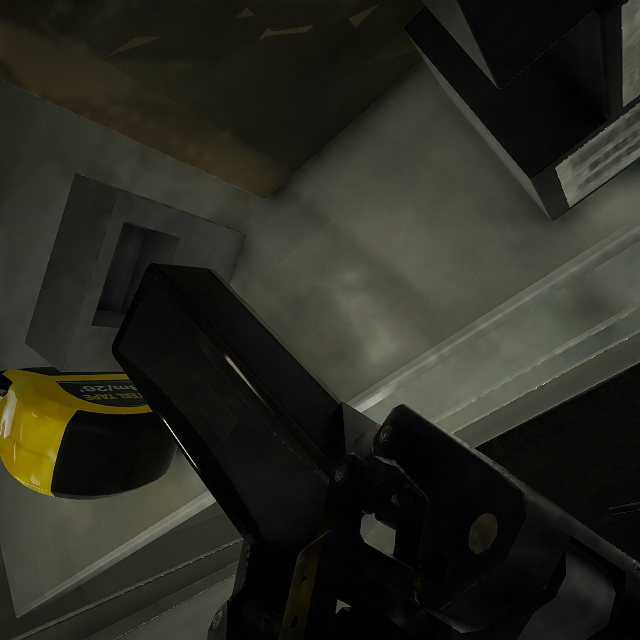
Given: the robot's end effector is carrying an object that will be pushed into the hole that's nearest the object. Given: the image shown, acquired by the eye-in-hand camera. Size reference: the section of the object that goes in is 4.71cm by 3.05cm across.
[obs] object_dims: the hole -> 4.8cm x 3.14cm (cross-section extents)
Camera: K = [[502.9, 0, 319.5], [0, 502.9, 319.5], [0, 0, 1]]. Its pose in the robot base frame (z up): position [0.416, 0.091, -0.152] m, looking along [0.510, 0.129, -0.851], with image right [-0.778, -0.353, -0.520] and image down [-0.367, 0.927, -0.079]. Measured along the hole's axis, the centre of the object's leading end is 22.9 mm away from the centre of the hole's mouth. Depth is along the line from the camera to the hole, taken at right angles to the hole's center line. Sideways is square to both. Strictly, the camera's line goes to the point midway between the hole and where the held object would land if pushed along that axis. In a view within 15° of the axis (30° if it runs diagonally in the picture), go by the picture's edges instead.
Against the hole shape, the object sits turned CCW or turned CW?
CCW

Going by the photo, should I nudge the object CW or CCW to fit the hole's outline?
Nudge it 6° CW.

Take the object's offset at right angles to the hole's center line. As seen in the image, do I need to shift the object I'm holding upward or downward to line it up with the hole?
upward

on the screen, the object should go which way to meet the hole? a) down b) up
b

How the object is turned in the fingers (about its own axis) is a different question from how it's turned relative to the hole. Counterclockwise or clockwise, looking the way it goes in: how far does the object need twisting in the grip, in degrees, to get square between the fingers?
clockwise, 8 degrees

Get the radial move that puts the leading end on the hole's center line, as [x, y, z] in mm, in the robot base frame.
[0.0, -4.7, -3.0]

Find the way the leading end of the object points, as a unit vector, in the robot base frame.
[0.96, -0.28, 0.00]

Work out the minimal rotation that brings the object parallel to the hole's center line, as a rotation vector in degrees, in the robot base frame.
[0, 0, 16]

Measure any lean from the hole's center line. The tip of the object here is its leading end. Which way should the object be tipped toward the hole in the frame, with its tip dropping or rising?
dropping

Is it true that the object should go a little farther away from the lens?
Yes

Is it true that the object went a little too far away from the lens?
No

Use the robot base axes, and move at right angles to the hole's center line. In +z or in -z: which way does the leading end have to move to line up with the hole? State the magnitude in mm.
-z, 3.0 mm

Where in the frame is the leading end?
x=160, y=306

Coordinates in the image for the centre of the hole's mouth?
x=137, y=279

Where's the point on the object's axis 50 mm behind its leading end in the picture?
x=225, y=385

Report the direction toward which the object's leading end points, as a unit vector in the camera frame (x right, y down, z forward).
[-0.65, -0.61, 0.45]

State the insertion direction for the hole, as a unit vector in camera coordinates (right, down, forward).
[-0.78, -0.37, 0.51]

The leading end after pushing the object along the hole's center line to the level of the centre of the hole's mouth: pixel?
x=128, y=288

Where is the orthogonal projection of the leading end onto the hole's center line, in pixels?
x=168, y=297

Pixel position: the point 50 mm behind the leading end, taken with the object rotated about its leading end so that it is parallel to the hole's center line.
x=241, y=353

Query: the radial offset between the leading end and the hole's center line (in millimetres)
5.6 mm
